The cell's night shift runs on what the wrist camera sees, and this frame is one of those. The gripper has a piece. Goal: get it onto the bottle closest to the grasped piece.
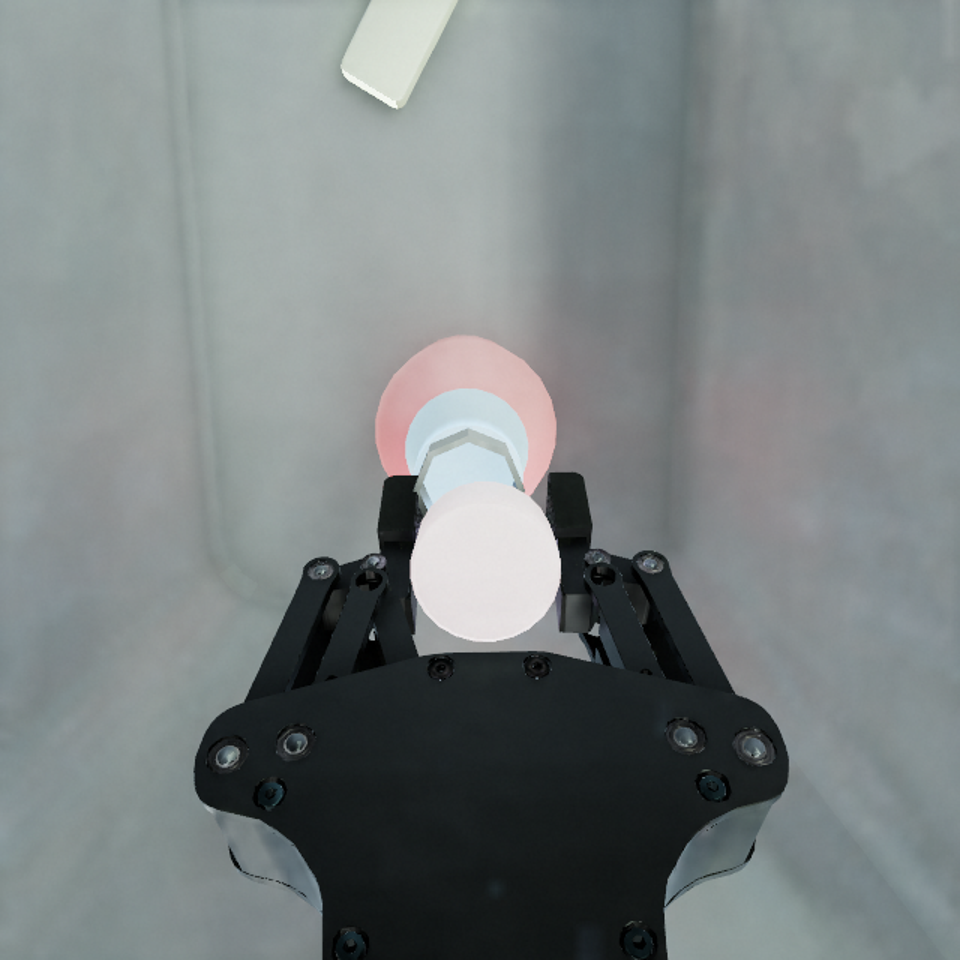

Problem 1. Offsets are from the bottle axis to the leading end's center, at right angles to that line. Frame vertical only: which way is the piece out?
Toward the bottom
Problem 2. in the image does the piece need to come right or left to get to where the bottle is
left
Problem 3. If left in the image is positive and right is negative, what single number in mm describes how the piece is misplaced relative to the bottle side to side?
-3 mm
